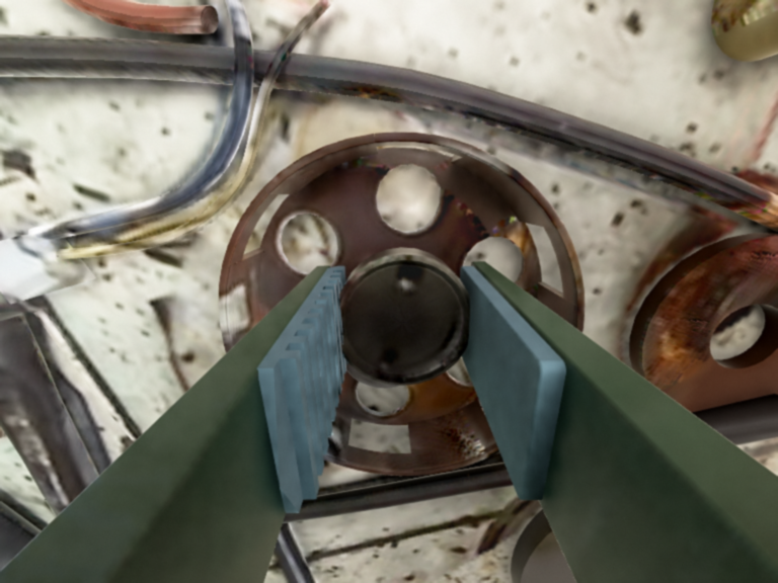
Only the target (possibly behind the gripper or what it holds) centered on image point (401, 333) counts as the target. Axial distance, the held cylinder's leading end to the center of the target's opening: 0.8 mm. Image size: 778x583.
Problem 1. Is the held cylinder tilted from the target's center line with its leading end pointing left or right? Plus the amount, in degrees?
0 deg
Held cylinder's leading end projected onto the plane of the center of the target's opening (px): [401, 307]
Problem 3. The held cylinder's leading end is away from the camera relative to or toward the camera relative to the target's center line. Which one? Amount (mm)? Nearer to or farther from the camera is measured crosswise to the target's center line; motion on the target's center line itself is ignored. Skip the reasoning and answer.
Toward, 7 mm
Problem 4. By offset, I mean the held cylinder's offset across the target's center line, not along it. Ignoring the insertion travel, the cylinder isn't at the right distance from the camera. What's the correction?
Move it farther from the camera.
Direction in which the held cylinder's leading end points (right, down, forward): [0.01, -0.30, 0.95]
